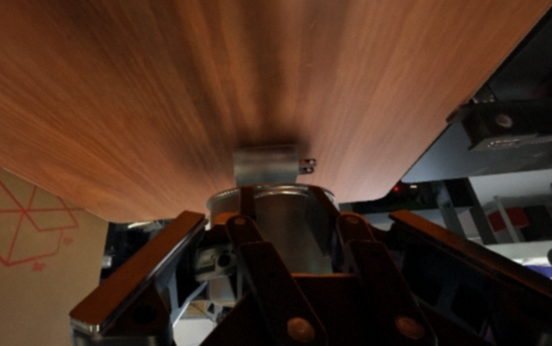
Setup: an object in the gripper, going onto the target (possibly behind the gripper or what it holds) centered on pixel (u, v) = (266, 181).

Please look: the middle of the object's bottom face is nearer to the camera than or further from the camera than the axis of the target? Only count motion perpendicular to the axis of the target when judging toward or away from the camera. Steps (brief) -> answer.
Leading end at [269, 202], target at [266, 181]
Gap along the axis ≈ 15.3 mm
Pushed straight on, it lands at [267, 184]
Its miss has a component of 3.0 px further from the camera
Scale that way ≈ 0.5 px/mm
Offset = 3.0 / 0.5 = 6.0 mm
=> Further
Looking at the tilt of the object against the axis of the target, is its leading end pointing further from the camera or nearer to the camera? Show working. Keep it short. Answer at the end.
If it were straight, the object would be seen about 71° from end-on
It's seen about 76° from end-on
Its tail end leans 76 - 71 = 5° further from the camera, so its leading end points nearer to the camera
=> Nearer
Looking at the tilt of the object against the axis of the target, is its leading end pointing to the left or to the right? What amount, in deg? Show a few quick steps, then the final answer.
Leading end at [269, 202]
20 mm back along its center line: [270, 229]
If it were straight, that would be at [271, 228]
The difference has a component of 0.9 px to the left
At about 1.36 px/mm, that's 0.9 / 1.36 = 0.7 mm
Its tail end leans asin(0.7 / 20) = 2° that way, so its leading end points to the right
=> Right, 2°
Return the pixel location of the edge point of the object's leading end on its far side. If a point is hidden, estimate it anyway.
[270, 216]
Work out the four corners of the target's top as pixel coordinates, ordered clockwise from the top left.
[233, 175], [299, 170], [295, 186], [236, 190]
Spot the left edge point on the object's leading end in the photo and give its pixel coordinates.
[205, 206]
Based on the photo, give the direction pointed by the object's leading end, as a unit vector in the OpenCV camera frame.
[-0.03, -0.92, 0.39]
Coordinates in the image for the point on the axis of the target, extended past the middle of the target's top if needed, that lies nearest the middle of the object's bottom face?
[268, 200]
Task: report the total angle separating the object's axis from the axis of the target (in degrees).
5°
